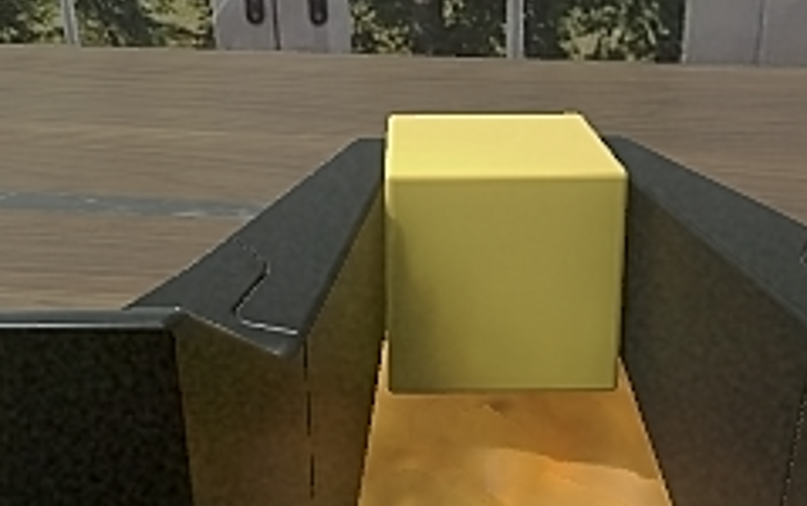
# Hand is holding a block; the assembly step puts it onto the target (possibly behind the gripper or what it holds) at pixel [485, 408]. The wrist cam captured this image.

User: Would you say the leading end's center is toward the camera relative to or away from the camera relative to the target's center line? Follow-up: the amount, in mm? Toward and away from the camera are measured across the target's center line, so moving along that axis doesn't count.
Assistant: away, 6 mm
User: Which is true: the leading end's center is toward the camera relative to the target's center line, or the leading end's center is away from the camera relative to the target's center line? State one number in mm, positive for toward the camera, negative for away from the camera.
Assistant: -6
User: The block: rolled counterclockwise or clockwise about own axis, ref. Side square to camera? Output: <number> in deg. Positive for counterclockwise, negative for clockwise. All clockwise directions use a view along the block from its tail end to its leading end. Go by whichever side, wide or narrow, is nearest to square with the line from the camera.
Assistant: 6.0
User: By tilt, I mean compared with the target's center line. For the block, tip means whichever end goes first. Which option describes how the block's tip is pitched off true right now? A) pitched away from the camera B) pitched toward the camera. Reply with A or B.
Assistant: B
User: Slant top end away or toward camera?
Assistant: toward
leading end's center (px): (492, 338)
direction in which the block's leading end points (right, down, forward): [0.00, 0.98, 0.20]
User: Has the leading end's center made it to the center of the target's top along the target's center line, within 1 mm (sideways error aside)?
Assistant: no
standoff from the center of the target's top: 6 mm
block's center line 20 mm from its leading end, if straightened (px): (494, 184)
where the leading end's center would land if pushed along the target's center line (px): (491, 378)
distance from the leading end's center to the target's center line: 6 mm
